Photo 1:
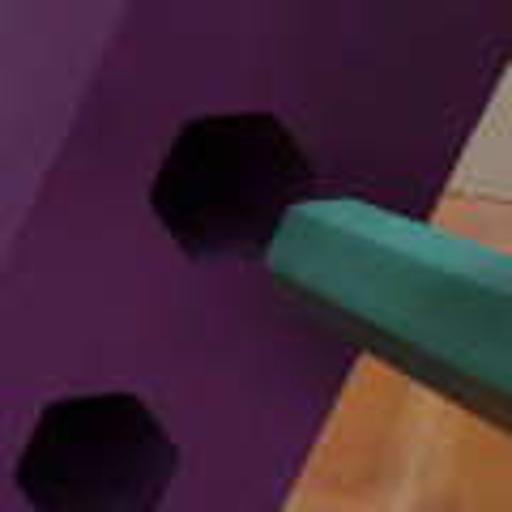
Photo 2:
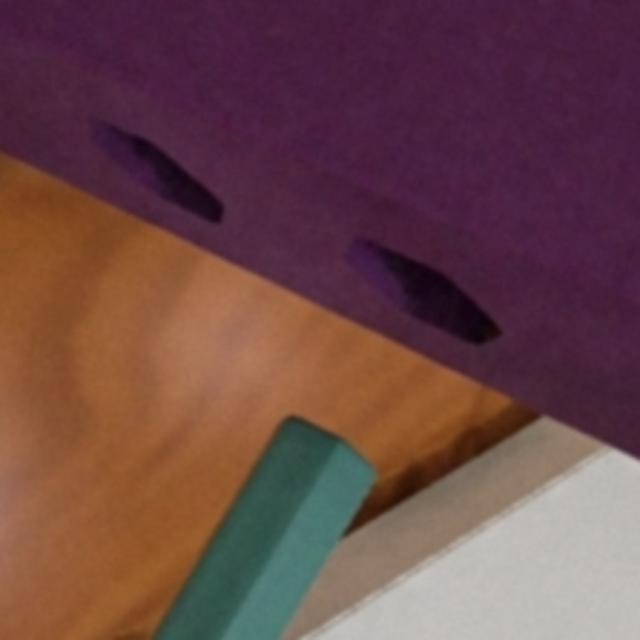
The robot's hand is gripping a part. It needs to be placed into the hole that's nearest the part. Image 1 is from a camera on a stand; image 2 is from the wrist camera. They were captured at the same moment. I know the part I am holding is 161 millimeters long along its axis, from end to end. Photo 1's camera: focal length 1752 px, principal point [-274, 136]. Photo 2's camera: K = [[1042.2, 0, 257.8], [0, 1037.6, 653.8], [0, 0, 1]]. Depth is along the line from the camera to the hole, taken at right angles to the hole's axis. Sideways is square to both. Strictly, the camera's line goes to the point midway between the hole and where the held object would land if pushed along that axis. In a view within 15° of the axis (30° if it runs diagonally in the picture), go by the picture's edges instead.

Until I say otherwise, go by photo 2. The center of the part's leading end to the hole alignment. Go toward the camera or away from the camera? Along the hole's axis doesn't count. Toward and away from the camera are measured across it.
Toward
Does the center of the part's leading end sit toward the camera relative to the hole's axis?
No
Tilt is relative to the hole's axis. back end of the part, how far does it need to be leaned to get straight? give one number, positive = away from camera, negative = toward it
+8°
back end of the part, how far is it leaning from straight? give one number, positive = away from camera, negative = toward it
-8°
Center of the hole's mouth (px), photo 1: [233, 189]
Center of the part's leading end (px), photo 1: [323, 255]
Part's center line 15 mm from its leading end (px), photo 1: [408, 295]
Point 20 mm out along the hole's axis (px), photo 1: [353, 255]
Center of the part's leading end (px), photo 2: [329, 445]
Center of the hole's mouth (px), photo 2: [420, 294]
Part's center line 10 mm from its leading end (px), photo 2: [258, 562]
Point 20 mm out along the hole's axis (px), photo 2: [272, 544]
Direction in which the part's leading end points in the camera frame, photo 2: [0.51, -0.86, 0.03]
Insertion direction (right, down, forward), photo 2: [0.51, -0.85, -0.10]
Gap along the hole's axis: 11.7 mm
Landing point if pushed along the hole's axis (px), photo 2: [413, 302]
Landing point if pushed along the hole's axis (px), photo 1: [256, 217]
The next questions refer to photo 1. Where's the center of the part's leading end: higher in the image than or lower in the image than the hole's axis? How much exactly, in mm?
Lower, 1.0 mm
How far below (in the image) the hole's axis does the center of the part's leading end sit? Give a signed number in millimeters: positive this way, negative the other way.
1.0
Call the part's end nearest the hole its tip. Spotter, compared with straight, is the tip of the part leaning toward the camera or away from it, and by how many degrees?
Away from the camera, 7°
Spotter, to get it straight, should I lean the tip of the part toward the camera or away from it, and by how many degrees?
Toward the camera, 7°
